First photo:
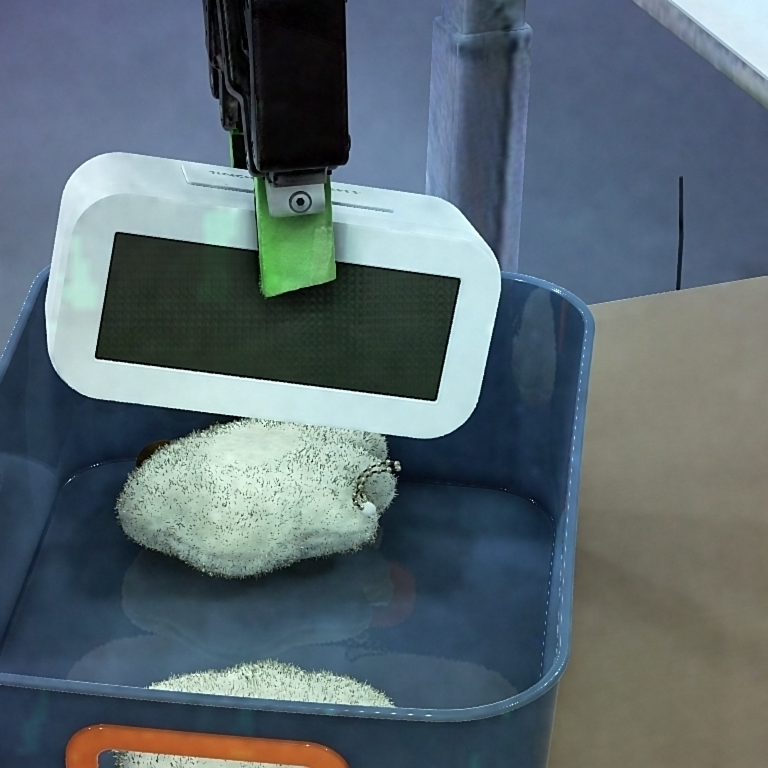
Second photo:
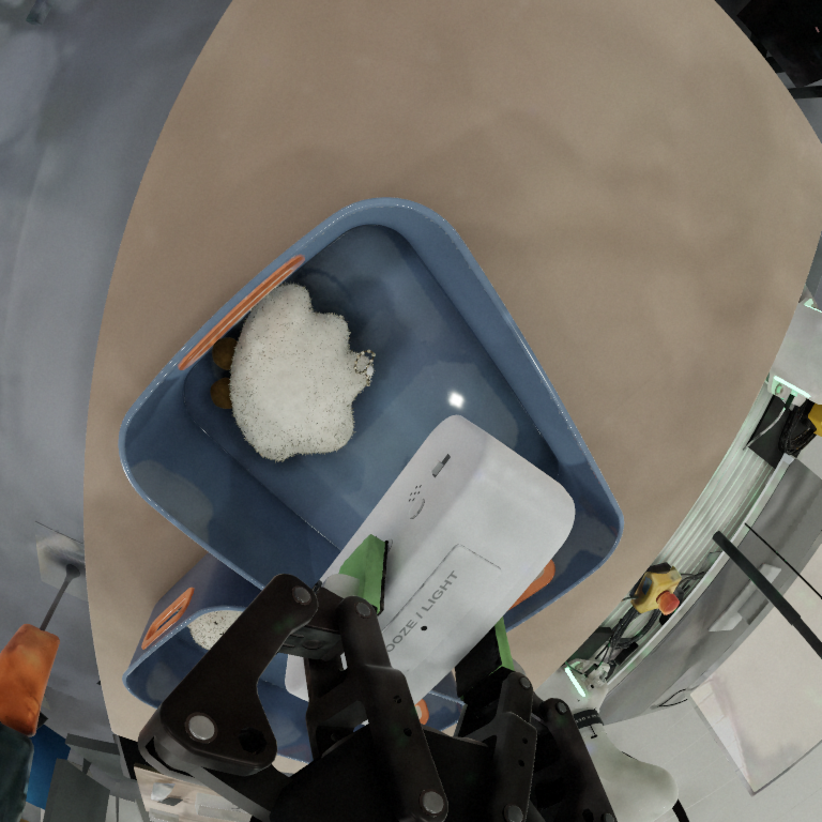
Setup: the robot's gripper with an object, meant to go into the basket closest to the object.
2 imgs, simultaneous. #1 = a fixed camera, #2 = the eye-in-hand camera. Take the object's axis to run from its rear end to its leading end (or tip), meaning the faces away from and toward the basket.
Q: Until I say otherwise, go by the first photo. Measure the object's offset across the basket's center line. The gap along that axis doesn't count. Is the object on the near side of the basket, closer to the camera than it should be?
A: No
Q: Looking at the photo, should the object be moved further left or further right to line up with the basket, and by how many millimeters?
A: Further right, 7.5 mm
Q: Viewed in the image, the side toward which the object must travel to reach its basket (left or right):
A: Right
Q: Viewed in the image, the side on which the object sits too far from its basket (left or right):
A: Left
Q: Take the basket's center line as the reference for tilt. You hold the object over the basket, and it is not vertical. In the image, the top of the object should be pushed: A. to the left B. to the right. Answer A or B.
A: A
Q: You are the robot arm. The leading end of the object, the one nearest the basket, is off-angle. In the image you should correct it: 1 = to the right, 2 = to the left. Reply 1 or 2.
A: 1
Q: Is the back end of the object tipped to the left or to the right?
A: right
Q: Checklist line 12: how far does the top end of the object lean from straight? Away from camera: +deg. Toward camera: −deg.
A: 11°
